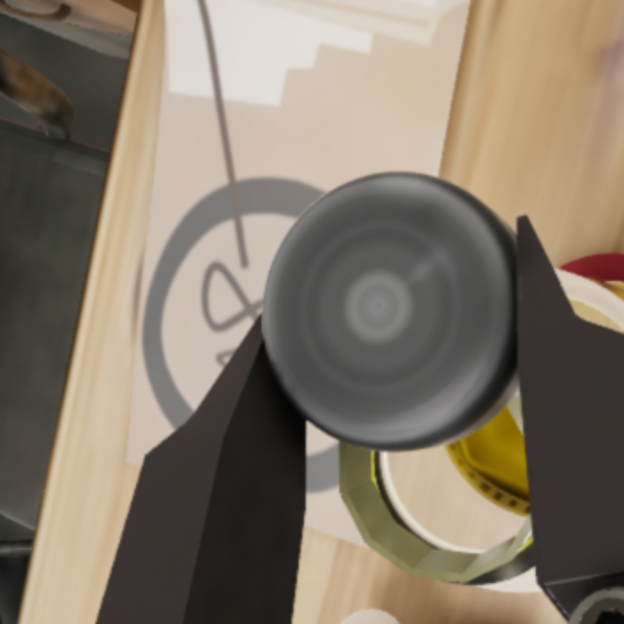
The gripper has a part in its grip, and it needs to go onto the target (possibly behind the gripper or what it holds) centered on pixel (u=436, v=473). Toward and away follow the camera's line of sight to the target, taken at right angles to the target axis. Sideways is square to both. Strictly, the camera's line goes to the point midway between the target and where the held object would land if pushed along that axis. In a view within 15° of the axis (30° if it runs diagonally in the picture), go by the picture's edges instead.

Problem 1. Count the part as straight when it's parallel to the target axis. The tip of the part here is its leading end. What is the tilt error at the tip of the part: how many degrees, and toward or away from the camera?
4° away from the camera
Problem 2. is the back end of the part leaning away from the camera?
no
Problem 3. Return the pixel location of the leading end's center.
(411, 315)
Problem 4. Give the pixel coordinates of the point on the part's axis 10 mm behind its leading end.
(387, 309)
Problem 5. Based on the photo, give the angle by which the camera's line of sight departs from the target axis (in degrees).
24°
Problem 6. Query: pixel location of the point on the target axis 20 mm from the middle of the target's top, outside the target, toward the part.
(384, 508)
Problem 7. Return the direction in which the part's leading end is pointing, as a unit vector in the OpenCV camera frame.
[0.29, 0.08, 0.95]
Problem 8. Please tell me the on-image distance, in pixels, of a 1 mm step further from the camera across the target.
5.8
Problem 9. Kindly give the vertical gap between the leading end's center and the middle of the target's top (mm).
2.8 mm
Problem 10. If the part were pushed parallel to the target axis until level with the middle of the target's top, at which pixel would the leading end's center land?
(418, 315)
